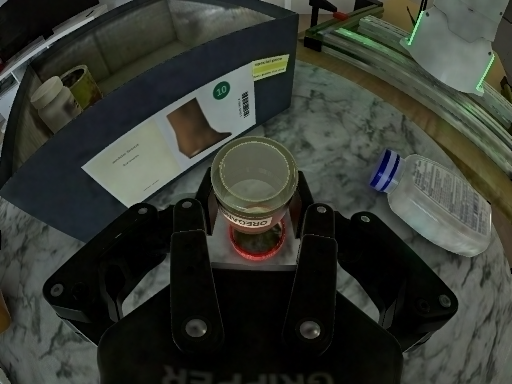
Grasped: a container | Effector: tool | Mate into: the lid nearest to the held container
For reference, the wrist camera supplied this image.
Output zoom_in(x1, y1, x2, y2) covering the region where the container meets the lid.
zoom_in(170, 140, 340, 310)
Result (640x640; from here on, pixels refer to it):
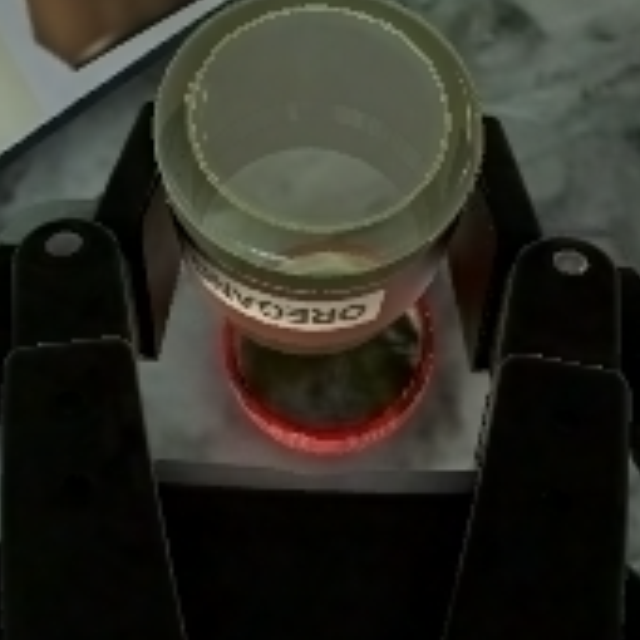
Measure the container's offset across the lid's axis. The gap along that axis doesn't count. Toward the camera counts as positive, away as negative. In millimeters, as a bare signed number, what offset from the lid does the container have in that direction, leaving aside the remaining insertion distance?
-7.5
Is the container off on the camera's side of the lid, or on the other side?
the other side
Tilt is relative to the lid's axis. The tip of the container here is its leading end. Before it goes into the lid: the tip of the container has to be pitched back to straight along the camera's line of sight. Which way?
Toward the lens
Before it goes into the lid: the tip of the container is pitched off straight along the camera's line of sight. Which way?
Away from the lens
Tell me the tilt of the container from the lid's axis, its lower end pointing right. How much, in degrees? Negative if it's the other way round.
-4
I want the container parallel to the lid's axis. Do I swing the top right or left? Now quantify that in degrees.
Left, 4°
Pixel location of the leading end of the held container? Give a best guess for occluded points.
(309, 247)
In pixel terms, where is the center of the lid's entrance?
(328, 336)
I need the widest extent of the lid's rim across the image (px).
196 px
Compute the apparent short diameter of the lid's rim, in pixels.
182 px
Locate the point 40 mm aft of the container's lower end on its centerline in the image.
(316, 139)
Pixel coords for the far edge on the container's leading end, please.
(299, 148)
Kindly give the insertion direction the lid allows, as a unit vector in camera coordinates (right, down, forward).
[0.04, 0.47, 0.88]
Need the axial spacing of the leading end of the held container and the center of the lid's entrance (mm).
28.0 mm
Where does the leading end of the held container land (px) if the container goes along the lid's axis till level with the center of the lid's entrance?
(316, 302)
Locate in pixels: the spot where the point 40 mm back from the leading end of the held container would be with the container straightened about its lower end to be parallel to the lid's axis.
(295, 127)
